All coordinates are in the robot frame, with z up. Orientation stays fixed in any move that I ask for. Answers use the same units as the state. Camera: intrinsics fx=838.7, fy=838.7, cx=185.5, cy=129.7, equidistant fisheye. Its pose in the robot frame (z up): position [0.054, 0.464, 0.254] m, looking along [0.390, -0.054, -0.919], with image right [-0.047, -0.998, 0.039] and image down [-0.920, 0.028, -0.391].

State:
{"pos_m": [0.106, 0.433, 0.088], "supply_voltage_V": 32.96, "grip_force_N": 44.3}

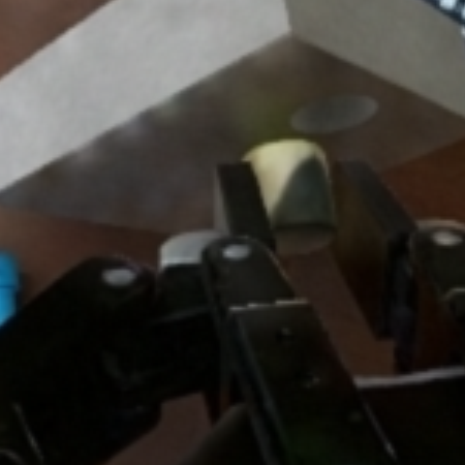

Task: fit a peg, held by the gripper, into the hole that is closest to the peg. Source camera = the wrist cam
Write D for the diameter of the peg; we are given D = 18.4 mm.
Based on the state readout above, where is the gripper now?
[0.106, 0.433, 0.088]
